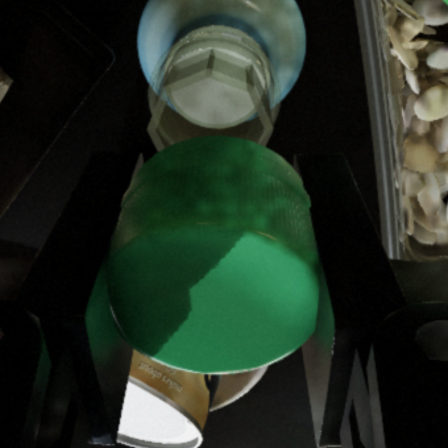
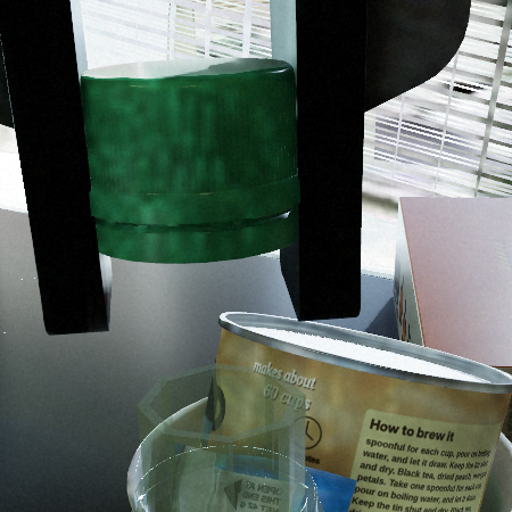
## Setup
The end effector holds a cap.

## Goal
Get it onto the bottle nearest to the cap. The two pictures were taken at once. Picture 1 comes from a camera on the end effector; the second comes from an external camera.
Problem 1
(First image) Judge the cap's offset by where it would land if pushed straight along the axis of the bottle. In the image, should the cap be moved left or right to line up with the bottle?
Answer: Left
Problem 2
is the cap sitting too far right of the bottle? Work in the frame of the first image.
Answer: yes
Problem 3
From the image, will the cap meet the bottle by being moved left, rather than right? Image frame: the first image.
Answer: Yes
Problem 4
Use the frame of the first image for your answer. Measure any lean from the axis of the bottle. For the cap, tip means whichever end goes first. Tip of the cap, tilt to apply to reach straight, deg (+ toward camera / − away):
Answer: -5.6°
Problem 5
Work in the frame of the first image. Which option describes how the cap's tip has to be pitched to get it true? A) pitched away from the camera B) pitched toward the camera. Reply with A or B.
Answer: A
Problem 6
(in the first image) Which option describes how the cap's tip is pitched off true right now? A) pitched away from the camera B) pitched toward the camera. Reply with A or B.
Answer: B
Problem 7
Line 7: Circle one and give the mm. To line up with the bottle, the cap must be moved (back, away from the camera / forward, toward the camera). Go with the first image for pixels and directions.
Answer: Forward, toward the camera, 5.1 mm
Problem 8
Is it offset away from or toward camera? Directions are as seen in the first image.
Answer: Away
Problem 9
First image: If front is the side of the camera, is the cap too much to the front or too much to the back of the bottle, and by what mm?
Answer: Too much to the back, 5.1 mm.
